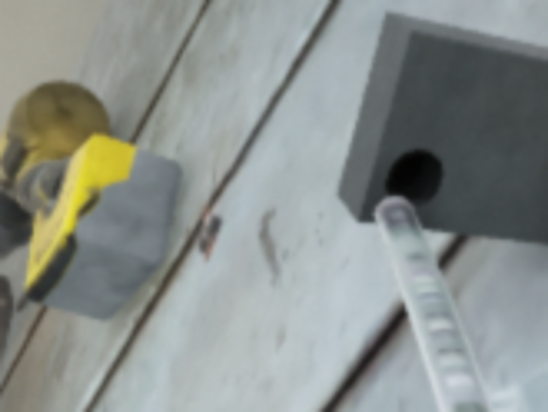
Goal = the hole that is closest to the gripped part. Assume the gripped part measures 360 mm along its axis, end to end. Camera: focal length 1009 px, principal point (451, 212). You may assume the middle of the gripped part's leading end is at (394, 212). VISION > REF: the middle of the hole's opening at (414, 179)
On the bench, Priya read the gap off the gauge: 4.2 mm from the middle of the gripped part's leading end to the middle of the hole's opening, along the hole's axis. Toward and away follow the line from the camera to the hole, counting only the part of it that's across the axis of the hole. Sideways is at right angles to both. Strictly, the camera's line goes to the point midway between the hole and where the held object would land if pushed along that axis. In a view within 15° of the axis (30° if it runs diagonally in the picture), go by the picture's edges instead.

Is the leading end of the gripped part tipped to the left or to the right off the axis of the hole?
right
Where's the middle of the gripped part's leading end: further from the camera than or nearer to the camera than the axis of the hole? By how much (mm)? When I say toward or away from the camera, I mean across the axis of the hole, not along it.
1 mm further
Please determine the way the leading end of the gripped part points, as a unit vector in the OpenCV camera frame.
[-0.19, -0.47, 0.86]
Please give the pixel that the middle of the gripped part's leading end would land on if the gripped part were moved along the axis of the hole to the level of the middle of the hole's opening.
(388, 205)
